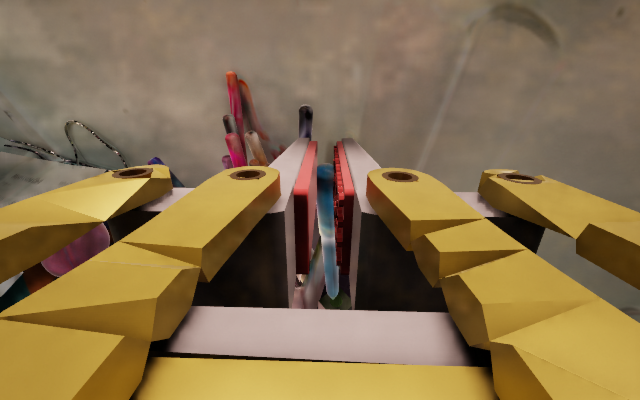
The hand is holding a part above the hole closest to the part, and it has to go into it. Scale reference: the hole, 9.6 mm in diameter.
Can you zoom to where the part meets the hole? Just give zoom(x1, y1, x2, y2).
zoom(290, 250, 390, 350)
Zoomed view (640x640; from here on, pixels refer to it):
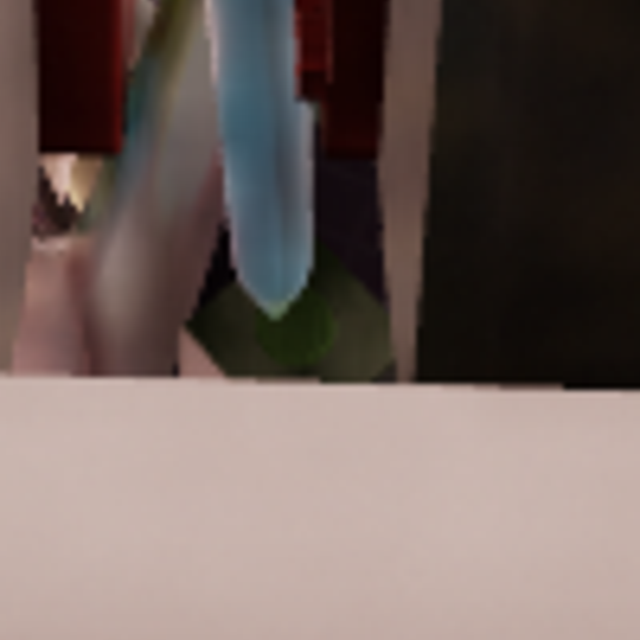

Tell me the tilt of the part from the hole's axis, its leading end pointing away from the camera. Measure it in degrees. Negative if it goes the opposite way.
1

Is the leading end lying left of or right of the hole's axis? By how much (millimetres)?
2.5 mm left

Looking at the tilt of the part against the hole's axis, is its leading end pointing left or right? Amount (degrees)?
4° right

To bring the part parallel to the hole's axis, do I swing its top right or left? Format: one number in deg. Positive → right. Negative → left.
4

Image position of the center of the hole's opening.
(295,326)

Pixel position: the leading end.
(275,312)

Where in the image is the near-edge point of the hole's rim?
(290,367)

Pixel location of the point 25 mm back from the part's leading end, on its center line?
(270,220)

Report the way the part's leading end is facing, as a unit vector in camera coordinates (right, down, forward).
[0.06, 0.66, 0.75]

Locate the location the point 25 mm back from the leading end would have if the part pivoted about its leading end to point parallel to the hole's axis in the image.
(285,217)

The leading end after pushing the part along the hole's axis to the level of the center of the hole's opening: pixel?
(273,329)
